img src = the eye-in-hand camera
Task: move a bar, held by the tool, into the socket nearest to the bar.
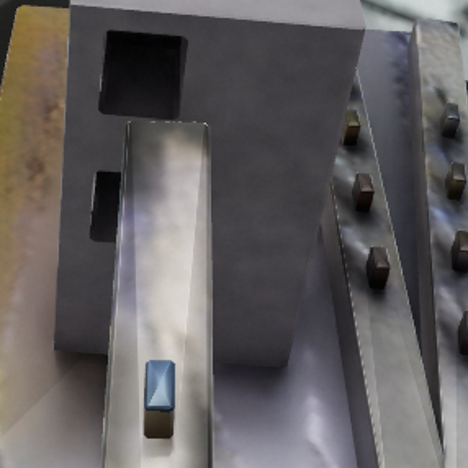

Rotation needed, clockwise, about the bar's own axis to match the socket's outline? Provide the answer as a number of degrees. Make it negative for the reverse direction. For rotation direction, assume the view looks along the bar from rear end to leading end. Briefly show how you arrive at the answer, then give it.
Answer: Across its leading end, its midline runs from [125, 154] to [207, 157]
Matched to the socket, that would run from [125, 152] to [207, 158]
So it's rolled about 4° anticlockwise
Final answer: 4
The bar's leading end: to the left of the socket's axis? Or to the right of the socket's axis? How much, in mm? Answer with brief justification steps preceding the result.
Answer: Leading end at [166, 155], socket at [142, 76]
Gap along the axis ≈ 24.7 mm
Pushed straight in, it lands at [169, 76]
Its miss has a component of 27.3 px to the right
Scale that way ≈ 4.71 px/mm
Offset = 27.3 / 4.71 = 5.8 mm
Final answer: Right, 5.8 mm
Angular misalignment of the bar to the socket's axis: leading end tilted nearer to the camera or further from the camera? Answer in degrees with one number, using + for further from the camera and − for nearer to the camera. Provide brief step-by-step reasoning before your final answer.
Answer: If it were straight, the bar would be seen about 42° from end-on
It's seen about 48° from end-on
Its rear end leans 48 - 42 = 6° further from the camera, so its leading end points nearer to the camera
Final answer: -6
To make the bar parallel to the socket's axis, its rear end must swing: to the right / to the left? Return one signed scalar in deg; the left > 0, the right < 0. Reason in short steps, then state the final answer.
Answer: Leading end at [166, 155]
50 mm back along its center line: [159, 394]
If it were straight, that would be at [158, 374]
The difference has a component of 2.3 px to the right
At about 6.37 px/mm, that's 2.3 / 6.37 = 0.4 mm
Its rear end leans asin(0.4 / 50) = 0° that way
Final answer: 0
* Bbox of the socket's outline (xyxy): [97, 29, 188, 120]
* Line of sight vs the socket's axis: 38°
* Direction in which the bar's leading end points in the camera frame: [0.01, -0.63, 0.77]
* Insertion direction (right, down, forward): [0.01, -0.55, 0.84]
